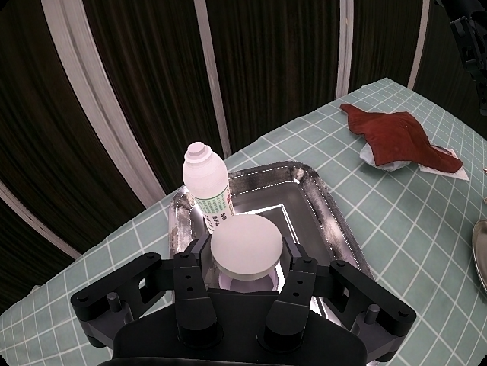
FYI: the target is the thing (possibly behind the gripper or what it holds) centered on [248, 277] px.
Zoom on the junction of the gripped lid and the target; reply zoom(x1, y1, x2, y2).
zoom(170, 190, 320, 340)
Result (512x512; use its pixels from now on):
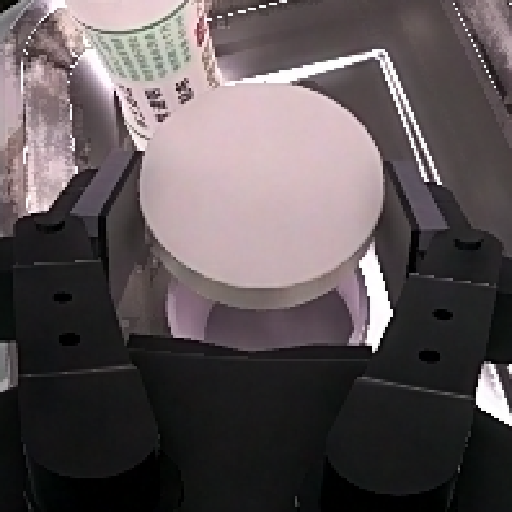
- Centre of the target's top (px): (266, 299)
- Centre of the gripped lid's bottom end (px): (261, 201)
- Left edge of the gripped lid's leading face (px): (145, 223)
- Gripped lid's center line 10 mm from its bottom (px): (261, 178)
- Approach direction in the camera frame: [0.10, 0.65, 0.75]
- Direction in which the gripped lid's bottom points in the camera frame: [0.00, 0.75, 0.66]
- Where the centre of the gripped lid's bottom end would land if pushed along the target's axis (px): (264, 216)

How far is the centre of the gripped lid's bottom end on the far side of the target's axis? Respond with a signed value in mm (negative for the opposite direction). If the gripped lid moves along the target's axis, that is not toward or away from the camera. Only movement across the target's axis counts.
19.9

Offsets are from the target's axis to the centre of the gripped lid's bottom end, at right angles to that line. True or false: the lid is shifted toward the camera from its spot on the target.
False

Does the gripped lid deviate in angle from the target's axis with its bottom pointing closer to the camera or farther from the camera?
Closer

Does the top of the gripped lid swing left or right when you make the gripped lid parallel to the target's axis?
Left
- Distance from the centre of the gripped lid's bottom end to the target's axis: 20.4 mm
